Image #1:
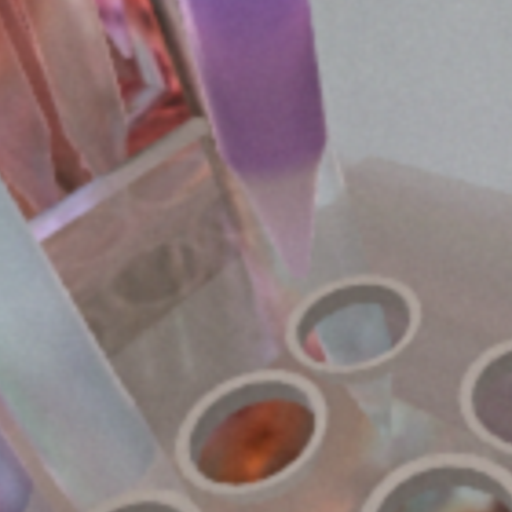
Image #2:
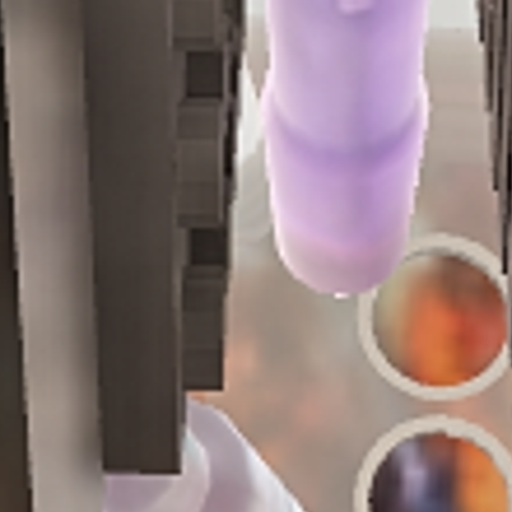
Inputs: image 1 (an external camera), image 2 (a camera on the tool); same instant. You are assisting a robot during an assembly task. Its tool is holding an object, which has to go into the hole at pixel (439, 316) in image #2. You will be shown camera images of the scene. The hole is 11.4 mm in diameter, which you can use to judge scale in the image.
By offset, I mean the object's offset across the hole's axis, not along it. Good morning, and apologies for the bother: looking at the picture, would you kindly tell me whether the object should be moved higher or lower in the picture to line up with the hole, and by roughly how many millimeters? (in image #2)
Lower, by 2.2 mm

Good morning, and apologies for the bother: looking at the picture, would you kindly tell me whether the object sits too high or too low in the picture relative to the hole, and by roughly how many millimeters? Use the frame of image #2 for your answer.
Too high, by 2.2 mm

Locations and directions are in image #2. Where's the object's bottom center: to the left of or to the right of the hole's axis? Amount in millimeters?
left, 8.2 mm

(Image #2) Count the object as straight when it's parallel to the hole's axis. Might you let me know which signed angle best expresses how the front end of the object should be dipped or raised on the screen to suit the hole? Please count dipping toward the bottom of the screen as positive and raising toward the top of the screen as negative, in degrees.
-6.3°

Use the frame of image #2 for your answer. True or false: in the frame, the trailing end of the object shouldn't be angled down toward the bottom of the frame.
False
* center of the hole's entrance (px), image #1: (353, 320)
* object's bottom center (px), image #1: (301, 280)
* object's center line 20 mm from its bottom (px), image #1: (265, 103)
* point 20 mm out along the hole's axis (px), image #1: (304, 149)
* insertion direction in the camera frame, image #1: [0.17, 0.77, 0.62]
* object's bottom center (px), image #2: (340, 289)
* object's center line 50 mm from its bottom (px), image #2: (345, 70)
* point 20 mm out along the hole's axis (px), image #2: (448, 272)
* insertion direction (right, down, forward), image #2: [0.04, 0.34, 0.94]
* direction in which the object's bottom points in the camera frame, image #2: [0.03, 0.44, 0.90]
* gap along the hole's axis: 0.9 mm
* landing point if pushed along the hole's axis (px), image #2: (340, 291)
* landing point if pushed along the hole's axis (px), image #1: (303, 286)

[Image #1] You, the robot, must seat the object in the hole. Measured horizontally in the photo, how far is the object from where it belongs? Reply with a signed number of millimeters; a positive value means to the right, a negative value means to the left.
-3.9 mm
